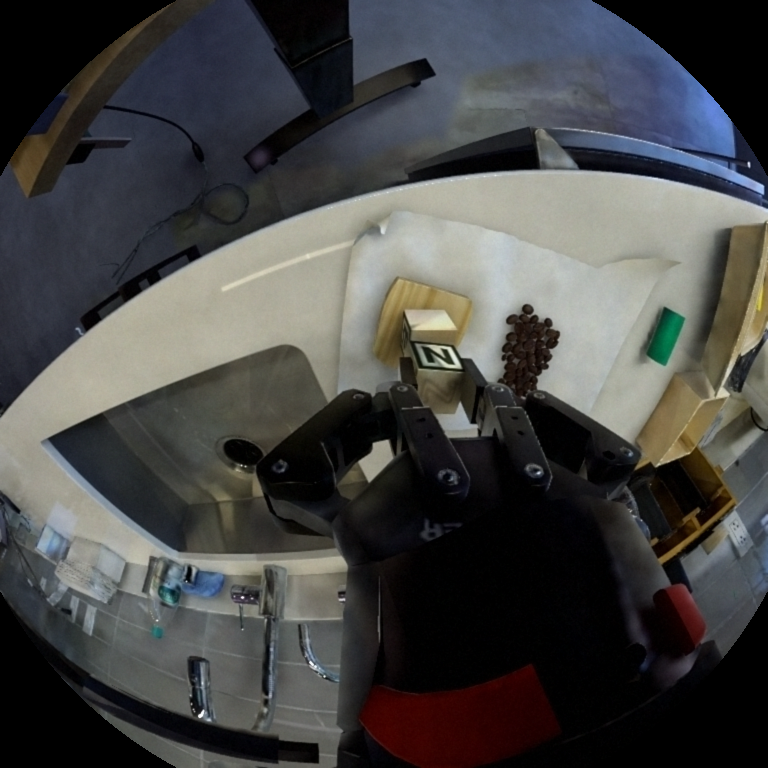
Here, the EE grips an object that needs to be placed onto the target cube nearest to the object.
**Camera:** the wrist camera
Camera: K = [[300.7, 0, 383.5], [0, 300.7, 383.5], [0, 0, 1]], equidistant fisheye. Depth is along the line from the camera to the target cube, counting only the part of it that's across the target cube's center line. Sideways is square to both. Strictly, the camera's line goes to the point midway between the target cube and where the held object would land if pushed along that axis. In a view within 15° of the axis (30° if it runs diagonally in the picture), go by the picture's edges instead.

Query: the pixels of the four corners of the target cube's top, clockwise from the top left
(410, 329), (458, 329), (450, 369), (406, 370)
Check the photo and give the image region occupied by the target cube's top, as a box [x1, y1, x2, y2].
[406, 329, 458, 370]
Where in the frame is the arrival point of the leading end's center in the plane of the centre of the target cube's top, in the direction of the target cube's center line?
(424, 359)
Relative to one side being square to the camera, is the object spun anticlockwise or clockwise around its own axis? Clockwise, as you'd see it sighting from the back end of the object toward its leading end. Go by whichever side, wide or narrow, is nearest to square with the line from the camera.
clockwise
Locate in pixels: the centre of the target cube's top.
(431, 350)
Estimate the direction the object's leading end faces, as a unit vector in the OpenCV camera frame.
[-0.09, -0.61, 0.79]
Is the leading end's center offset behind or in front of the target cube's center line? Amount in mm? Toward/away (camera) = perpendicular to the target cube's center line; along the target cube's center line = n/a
behind, 4.3 mm
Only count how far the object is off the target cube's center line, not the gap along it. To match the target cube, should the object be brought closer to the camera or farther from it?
Closer
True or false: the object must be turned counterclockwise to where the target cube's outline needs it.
True
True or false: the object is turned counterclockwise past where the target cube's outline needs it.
False
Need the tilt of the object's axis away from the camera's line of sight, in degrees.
36°
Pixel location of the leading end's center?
(426, 362)
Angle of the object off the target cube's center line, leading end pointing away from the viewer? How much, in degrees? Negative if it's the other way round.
0
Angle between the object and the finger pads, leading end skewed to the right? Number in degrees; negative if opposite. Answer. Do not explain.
-5
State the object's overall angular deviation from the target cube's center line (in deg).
0°
